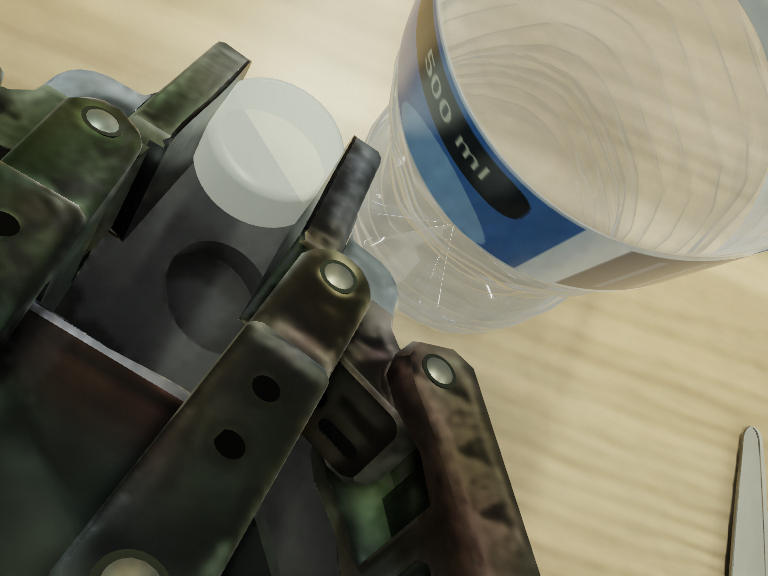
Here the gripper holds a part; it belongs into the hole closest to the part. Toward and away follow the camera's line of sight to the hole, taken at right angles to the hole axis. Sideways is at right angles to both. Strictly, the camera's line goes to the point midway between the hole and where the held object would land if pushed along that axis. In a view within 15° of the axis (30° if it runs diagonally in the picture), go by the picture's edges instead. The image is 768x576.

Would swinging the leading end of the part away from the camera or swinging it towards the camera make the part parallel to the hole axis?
Towards
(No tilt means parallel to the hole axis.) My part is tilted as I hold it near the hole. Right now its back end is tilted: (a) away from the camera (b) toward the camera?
b
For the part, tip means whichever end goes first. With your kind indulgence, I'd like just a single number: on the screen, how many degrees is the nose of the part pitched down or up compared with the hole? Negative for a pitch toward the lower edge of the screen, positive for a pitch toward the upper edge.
-10.8°
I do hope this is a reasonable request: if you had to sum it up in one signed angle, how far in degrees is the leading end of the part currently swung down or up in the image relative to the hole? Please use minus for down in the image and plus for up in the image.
-10.8°
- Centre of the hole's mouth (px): [220, 296]
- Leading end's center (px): [261, 166]
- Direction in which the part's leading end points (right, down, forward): [-0.43, 0.39, 0.82]
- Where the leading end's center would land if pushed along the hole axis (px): [175, 236]
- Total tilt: 15.2°
